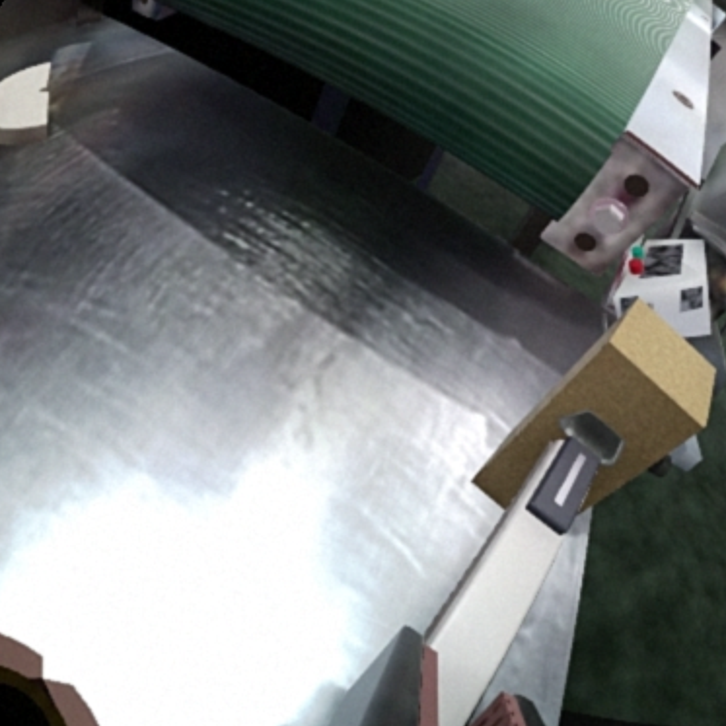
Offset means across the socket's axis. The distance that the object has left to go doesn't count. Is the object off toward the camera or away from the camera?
away from the camera

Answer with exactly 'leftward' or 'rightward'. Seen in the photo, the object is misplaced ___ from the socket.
leftward

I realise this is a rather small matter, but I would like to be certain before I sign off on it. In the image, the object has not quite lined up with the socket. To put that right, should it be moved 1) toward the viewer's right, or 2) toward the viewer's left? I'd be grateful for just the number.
1
